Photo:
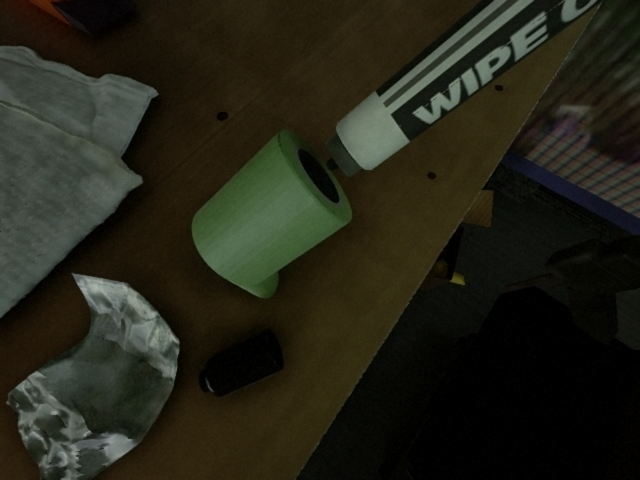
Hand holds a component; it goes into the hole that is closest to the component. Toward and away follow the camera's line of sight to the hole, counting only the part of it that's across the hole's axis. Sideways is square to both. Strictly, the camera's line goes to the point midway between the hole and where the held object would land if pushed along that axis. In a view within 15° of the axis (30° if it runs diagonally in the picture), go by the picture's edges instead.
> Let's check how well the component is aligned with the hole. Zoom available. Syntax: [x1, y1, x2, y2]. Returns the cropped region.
[290, 40, 560, 310]
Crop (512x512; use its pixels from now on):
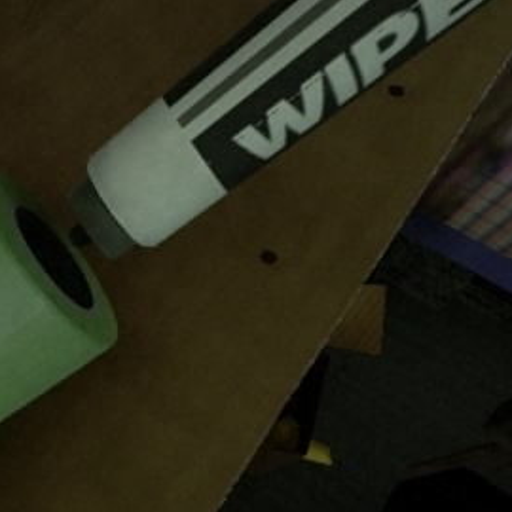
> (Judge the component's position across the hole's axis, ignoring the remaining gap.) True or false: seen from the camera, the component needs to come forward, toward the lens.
True
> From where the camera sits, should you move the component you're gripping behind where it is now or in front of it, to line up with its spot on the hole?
In front
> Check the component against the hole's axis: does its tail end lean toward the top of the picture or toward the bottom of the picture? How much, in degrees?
down, 1 degree
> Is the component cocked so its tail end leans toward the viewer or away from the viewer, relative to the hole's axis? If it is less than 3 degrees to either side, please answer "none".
none
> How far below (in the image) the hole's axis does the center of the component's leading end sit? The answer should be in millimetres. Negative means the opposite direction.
0
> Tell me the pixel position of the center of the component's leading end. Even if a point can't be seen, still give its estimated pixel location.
(71, 243)
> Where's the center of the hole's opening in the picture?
(56, 257)
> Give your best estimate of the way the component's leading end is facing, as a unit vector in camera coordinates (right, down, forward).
[-0.76, 0.50, 0.40]
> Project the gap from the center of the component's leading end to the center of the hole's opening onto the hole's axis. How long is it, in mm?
2 mm
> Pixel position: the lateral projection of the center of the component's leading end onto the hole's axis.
(67, 248)
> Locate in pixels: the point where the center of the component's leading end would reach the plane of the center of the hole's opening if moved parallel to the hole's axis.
(61, 251)
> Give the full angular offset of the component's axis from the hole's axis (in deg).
1 degree
